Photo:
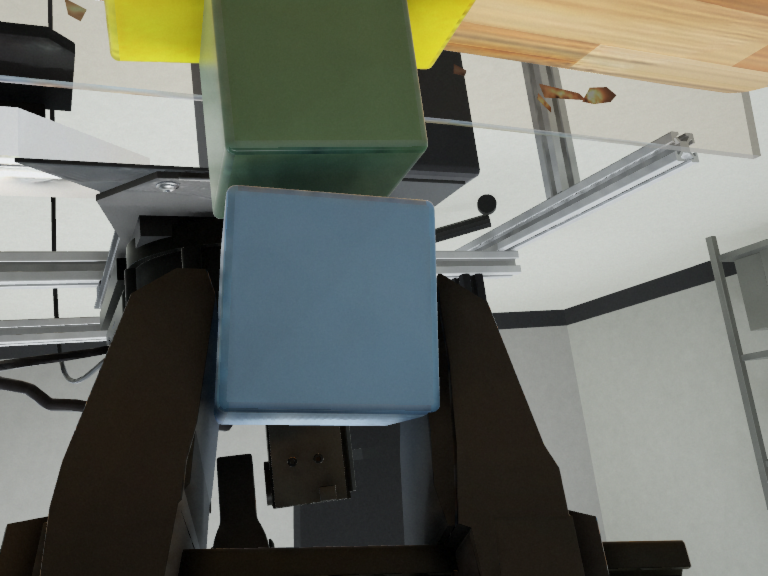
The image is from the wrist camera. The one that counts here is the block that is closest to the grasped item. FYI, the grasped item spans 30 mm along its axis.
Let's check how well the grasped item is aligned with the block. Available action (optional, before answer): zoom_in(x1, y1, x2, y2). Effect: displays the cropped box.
zoom_in(190, 120, 580, 510)
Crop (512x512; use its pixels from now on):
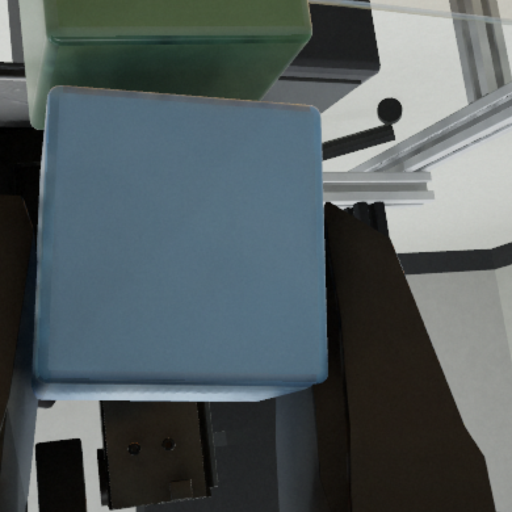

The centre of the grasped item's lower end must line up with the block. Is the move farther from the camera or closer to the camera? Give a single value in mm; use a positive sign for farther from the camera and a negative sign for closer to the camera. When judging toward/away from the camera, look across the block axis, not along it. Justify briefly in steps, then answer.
Leading end at (169, 135), block at (162, 89)
Gap along the axis ≈ 5.8 mm
Pushed straight on, it lands at (164, 89)
Its miss has a component of 0.1 px closer to the camera
Scale that way ≈ 2.91 px/mm
Offset = 0.1 / 2.91 = 0.0 mm
Answer: 0.0

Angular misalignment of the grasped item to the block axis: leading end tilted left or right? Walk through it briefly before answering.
Leading end at (169, 135)
30 mm back along its center line: (165, 393)
If it were straight, that would be at (199, 391)
The difference has a component of 34.4 px left
At about 9.05 px/mm, that's 34.4 / 9.05 = 3.8 mm
Its tail end leans asin(3.8 / 30) = 7° that way, so its leading end points right
Answer: Right

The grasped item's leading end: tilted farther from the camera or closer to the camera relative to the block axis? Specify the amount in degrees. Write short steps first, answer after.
If it were straight, the grasped item would be seen about 73° from end-on
It's seen about 71° from end-on
Its tail end leans 73 - 71 = 2° closer to the camera, so its leading end points farther from the camera
Answer: 2 degrees farther

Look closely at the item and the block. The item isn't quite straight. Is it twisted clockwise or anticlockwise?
anticlockwise

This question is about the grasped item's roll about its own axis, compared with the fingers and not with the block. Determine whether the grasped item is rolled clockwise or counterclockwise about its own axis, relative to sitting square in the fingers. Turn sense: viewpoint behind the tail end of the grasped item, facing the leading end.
Clockwise

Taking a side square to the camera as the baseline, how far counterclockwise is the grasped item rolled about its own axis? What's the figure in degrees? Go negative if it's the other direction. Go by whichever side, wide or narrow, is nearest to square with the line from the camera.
-8
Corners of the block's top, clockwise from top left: (46, 40), (319, 37), (246, 125), (28, 133)
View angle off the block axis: 70 degrees
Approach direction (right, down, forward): [-0.13, -0.97, 0.20]
